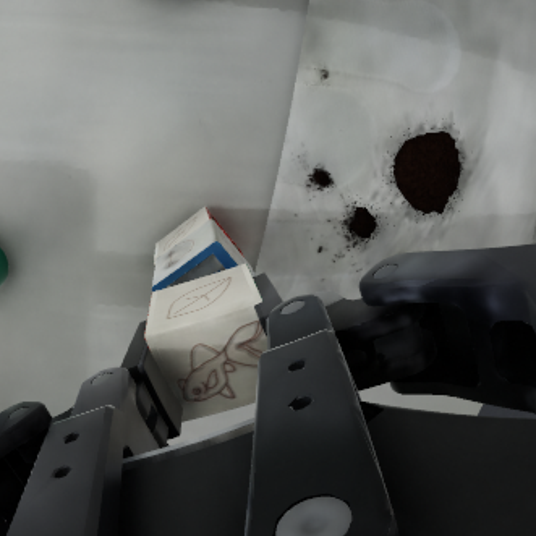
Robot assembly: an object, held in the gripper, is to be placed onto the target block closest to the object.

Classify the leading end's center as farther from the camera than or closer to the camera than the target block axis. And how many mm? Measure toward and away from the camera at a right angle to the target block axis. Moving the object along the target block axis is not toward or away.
0.2 mm farther
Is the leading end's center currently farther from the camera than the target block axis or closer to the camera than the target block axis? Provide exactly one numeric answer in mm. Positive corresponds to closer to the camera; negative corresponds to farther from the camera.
-0.2
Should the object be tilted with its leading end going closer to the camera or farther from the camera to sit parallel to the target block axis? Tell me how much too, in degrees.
1° closer
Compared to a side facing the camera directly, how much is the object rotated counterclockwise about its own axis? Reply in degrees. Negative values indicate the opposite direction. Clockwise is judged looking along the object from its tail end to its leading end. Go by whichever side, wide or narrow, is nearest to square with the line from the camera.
10
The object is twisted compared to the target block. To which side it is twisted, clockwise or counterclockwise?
Clockwise
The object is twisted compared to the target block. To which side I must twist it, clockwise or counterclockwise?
Counterclockwise
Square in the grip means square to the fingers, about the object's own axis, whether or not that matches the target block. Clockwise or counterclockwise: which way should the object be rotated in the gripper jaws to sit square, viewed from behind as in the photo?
Counterclockwise
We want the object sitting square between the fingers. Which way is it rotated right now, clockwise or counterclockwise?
Right now it's rotated clockwise, by 6°.
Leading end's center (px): (212, 318)
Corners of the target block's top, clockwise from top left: (149, 288), (217, 239), (266, 299), (199, 344)
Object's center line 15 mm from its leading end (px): (216, 341)
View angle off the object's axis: 27°
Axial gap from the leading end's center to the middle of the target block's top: 17.9 mm
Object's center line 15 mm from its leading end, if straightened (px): (216, 342)
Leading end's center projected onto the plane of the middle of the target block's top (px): (208, 295)
